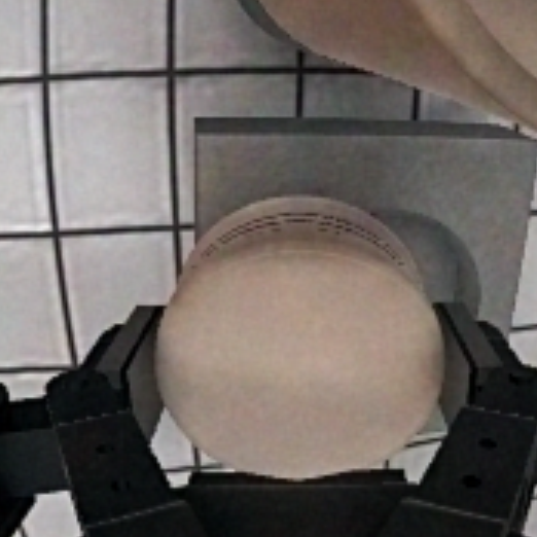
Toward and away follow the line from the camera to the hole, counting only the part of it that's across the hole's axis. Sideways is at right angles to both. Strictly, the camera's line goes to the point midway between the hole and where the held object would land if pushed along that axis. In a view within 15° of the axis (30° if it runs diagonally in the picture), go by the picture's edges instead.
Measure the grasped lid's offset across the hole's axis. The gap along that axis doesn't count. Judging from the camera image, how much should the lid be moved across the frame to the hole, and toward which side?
20 mm toward the right
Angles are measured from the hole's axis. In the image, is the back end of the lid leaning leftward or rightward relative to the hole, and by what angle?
Leftward, 10.3°
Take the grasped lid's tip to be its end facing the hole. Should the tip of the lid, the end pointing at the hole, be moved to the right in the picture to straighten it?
No
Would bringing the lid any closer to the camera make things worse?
Yes
